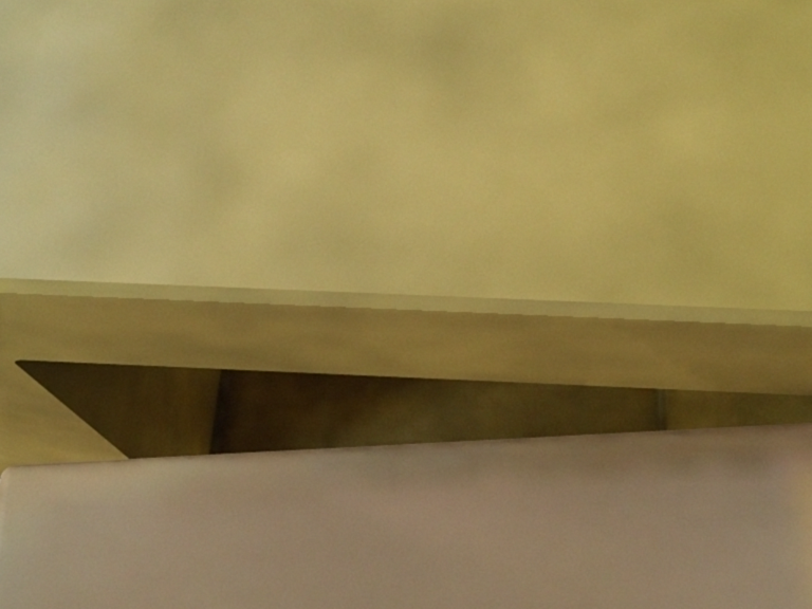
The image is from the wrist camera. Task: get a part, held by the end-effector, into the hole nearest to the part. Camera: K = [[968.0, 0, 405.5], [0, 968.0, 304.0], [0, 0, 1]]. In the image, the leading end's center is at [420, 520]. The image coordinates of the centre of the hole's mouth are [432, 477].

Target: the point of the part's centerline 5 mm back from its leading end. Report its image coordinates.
[422, 573]
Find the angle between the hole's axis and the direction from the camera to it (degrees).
77.1
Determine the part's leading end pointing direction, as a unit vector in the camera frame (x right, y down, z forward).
[-0.05, -0.92, 0.39]
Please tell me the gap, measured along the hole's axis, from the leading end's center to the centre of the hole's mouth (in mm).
5
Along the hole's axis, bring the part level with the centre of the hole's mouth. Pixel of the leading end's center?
[422, 473]
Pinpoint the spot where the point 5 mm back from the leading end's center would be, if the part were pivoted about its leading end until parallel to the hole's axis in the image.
[417, 573]
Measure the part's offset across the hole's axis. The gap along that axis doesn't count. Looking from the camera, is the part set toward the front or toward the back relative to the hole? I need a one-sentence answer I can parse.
It is set toward the front.
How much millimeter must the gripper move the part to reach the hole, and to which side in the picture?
1 mm to the right
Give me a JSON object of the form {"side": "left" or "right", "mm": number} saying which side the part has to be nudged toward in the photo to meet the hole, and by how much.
{"side": "right", "mm": 1}
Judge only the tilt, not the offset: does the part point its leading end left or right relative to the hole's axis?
left
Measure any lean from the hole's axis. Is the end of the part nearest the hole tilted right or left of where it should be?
left
